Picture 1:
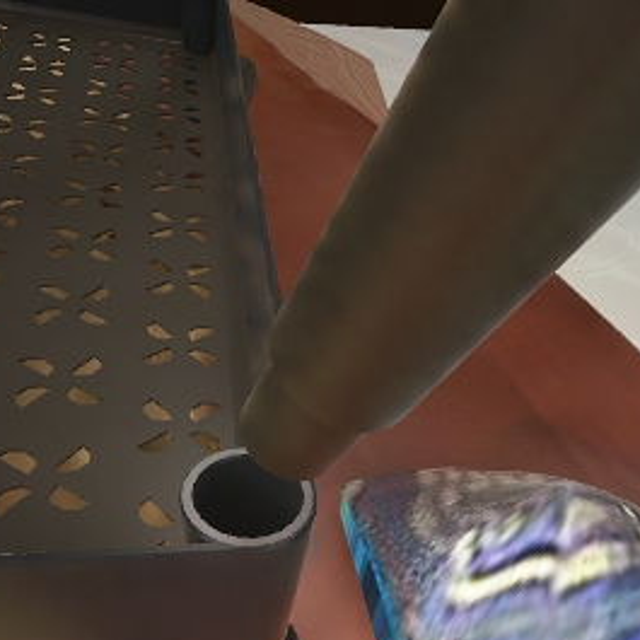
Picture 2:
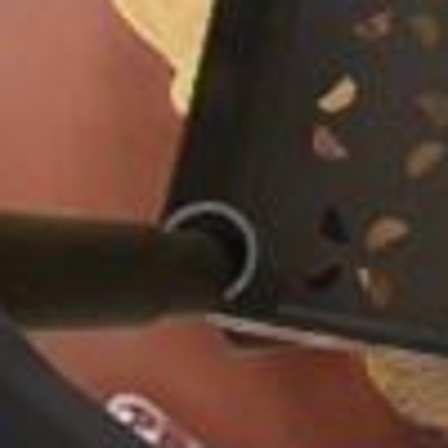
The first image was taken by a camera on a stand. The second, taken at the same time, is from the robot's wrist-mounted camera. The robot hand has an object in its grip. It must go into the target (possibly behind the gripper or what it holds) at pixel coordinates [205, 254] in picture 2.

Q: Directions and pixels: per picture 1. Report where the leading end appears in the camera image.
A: (290, 434)
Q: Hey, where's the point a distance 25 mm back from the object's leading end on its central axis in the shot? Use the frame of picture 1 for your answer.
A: (377, 320)
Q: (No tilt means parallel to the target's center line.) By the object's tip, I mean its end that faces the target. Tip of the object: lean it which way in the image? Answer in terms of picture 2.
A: Left
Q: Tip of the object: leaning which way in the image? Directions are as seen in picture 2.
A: Right
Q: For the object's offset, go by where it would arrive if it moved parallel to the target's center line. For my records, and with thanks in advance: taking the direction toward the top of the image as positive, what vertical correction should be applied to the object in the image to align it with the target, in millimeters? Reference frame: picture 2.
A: +5.2 mm
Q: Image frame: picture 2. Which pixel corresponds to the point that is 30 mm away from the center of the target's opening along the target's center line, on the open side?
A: (160, 215)
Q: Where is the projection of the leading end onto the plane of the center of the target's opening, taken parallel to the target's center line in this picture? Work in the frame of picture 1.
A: (284, 483)
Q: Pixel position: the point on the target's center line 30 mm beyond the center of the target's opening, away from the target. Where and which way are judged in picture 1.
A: (261, 301)
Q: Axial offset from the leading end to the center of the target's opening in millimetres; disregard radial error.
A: 9.6 mm
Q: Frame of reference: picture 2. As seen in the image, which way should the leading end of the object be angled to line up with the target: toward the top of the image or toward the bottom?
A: bottom
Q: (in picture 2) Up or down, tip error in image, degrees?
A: Up 6.6°
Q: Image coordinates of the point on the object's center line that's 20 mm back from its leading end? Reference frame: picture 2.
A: (118, 274)
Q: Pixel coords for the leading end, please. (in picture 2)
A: (195, 275)
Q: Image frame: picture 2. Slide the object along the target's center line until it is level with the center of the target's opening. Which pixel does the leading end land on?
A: (207, 285)
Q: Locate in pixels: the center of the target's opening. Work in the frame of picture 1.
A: (249, 494)
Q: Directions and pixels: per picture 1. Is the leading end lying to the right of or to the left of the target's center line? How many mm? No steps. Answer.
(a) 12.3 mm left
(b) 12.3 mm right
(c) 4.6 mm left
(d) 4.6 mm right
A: d
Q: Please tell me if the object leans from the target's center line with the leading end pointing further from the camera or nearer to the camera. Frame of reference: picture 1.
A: Further
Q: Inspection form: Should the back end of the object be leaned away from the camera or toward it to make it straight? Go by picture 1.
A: The back end should be leaned 16.6° away from the camera.
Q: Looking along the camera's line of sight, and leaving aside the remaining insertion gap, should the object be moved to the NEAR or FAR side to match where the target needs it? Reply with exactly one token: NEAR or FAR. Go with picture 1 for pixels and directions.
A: NEAR
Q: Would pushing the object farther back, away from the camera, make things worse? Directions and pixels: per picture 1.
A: Yes
